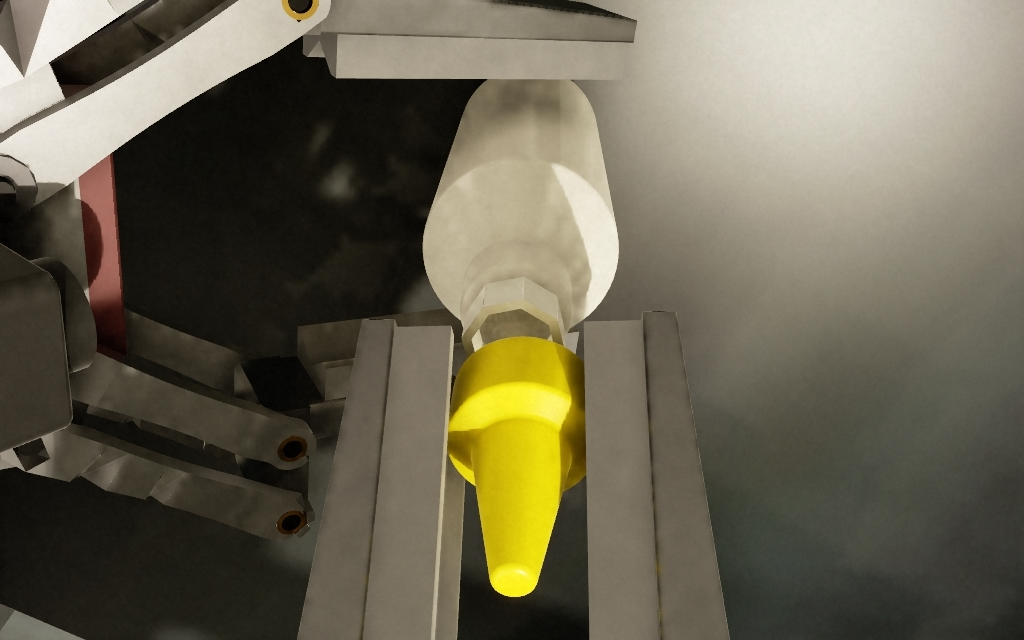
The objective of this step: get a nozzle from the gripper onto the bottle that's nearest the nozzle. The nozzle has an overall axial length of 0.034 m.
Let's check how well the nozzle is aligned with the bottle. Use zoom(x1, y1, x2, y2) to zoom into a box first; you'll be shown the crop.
zoom(250, 250, 640, 640)
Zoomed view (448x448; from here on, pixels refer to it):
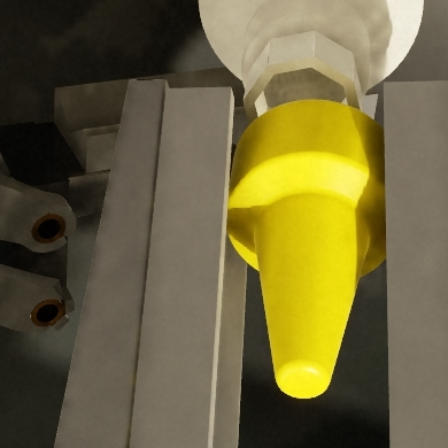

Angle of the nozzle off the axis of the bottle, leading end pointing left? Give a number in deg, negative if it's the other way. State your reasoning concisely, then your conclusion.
Leading end at (316, 163)
30 mm back along its center line: (304, 352)
If it were straight, that would be at (310, 324)
The difference has a component of 4.0 px left
At about 10.26 px/mm, that's 4.0 / 10.26 = 0.4 mm
Its tail end leans asin(0.4 / 30) = 1° that way, so its leading end points right
Answer: -1

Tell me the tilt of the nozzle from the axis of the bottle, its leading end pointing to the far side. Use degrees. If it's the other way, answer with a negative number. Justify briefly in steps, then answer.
Leading end at (316, 163)
30 mm back along its center line: (304, 352)
If it were straight, that would be at (310, 324)
The difference has a component of 29.9 px to the far side
At about 8.08 px/mm, that's 29.9 / 8.08 = 3.7 mm
Its tail end leans asin(3.7 / 30) = 7° that way, so its leading end points to the near side
Answer: -7

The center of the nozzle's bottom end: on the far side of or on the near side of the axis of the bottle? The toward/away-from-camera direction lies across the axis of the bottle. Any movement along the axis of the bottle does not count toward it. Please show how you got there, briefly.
Leading end at (316, 163), bottle at (302, 110)
Gap along the axis ≈ 9.2 mm
Pushed straight on, it lands at (317, 127)
Its miss has a component of 15.7 px to the far side
Scale that way ≈ 6.82 px/mm
Offset = 15.7 / 6.82 = 2.3 mm
Answer: far side

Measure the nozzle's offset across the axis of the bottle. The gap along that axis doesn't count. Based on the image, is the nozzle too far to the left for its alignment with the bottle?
No

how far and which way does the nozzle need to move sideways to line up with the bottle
2.0 mm left

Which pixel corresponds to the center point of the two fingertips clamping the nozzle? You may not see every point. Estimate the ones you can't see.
(313, 135)

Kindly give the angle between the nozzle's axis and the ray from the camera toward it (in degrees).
38

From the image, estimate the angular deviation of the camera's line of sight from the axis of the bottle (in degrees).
28
